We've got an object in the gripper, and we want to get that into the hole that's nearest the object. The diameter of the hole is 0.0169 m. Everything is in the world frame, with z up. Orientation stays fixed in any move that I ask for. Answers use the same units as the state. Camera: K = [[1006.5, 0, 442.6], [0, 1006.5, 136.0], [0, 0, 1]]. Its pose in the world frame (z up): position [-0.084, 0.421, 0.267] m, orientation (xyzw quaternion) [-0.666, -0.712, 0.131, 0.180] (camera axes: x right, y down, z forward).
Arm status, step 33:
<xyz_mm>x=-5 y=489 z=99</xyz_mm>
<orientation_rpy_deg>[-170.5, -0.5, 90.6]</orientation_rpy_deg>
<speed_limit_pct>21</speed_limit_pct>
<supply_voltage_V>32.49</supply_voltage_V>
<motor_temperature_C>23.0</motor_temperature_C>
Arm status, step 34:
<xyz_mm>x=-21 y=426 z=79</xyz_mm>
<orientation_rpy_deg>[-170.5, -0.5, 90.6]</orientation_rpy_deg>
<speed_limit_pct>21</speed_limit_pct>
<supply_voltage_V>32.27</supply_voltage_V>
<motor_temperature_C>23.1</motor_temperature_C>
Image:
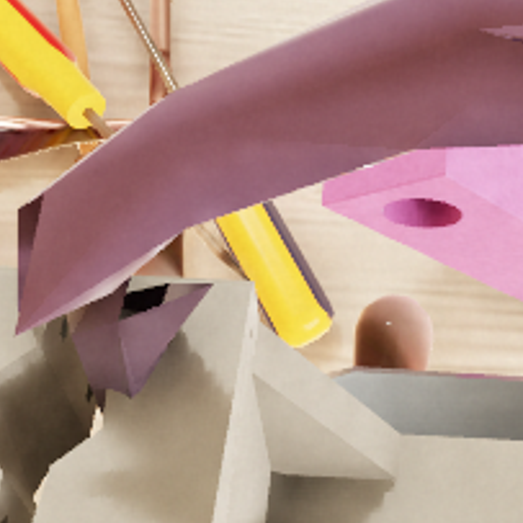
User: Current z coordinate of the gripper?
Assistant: 79 mm
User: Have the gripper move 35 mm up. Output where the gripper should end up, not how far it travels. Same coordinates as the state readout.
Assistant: x=-21 y=426 z=114
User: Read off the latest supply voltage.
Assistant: 32.27 V
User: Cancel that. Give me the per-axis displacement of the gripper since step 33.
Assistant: x=-16 y=-63 z=-20
